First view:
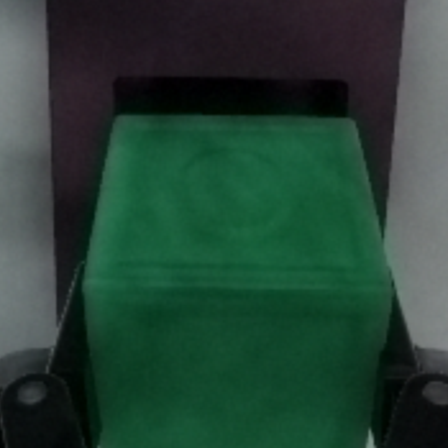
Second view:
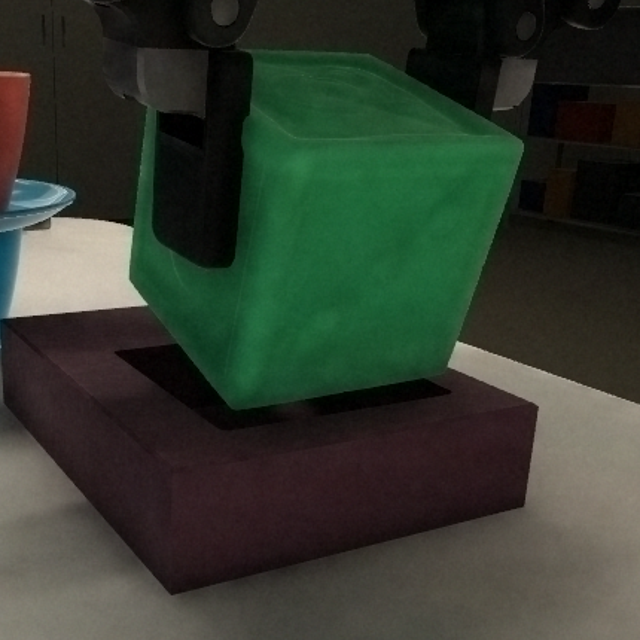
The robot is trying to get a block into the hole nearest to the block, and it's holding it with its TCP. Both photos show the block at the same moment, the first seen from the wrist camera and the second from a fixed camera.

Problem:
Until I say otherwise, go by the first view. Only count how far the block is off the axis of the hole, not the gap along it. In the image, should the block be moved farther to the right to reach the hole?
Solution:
No
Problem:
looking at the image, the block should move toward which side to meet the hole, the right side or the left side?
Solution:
the left side
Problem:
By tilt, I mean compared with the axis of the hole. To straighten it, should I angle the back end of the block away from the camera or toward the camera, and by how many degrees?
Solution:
Toward the camera, 17 degrees
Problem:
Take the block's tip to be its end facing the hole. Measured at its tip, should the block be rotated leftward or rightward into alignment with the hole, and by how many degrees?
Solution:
Leftward, 2°
